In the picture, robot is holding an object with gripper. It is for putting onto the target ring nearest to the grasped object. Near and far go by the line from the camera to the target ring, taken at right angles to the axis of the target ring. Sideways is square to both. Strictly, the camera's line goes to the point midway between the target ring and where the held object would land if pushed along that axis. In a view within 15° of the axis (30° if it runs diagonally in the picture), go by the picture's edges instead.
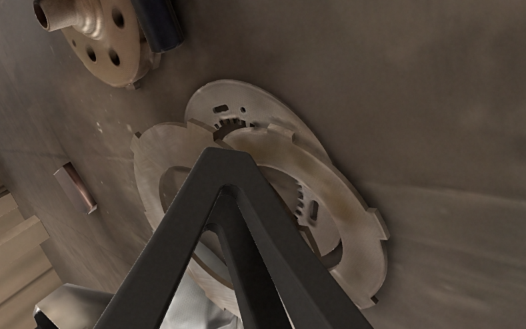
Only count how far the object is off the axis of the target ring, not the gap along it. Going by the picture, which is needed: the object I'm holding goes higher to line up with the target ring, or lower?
lower
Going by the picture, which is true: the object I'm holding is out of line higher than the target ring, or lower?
higher
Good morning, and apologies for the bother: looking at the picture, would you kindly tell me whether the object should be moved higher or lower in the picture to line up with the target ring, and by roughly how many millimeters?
Lower, by 18.6 mm
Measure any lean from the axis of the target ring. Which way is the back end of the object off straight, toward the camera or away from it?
Toward the camera, by 3.2°.
